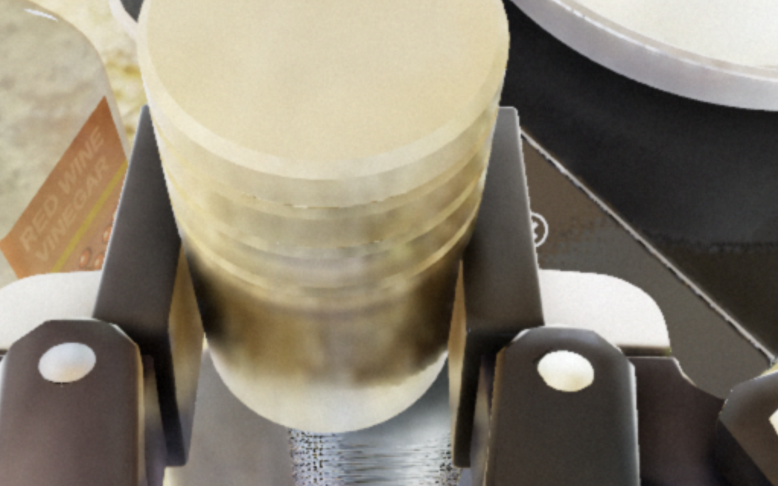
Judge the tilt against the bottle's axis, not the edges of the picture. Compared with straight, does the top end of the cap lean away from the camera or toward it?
away

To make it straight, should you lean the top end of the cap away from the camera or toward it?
toward

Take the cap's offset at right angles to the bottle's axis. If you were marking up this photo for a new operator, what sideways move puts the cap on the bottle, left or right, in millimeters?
Right, 7.2 mm

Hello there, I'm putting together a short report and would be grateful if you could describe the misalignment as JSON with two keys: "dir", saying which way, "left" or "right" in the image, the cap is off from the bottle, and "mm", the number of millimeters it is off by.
{"dir": "left", "mm": 7.2}

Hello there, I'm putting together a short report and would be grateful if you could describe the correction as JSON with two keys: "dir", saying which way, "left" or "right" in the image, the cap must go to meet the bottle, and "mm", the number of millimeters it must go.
{"dir": "right", "mm": 7.2}
